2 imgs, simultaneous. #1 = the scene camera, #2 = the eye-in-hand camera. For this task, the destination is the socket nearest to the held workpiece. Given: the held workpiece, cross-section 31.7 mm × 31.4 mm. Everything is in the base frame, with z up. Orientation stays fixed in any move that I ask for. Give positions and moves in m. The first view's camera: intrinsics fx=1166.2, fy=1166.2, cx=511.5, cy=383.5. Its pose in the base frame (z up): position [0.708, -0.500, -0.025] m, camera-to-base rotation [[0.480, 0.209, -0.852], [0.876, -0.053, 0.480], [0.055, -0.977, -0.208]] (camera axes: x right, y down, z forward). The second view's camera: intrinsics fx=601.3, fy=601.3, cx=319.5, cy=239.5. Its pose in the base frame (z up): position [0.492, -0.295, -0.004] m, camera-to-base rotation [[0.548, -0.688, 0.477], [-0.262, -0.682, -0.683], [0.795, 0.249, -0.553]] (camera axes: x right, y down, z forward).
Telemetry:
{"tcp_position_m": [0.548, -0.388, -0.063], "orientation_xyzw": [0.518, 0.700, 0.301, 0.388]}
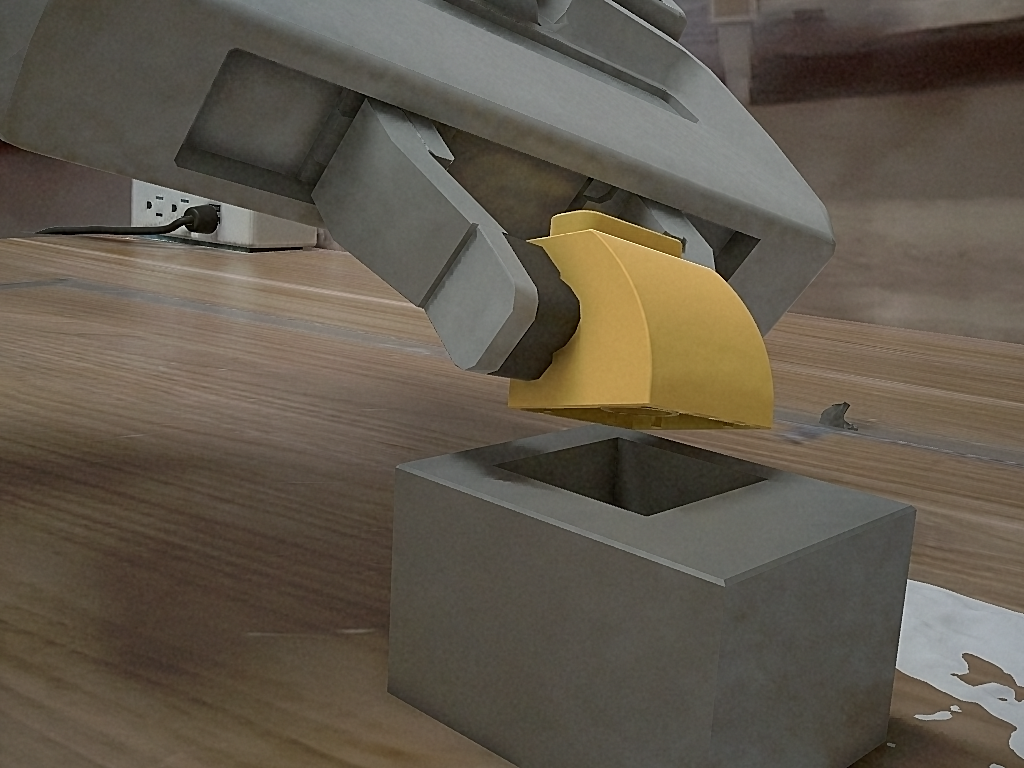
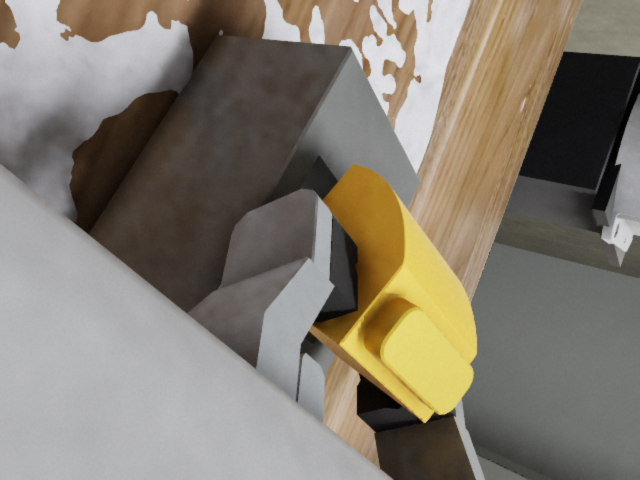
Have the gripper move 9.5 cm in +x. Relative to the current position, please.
[0.095, 0.000, 0.000]
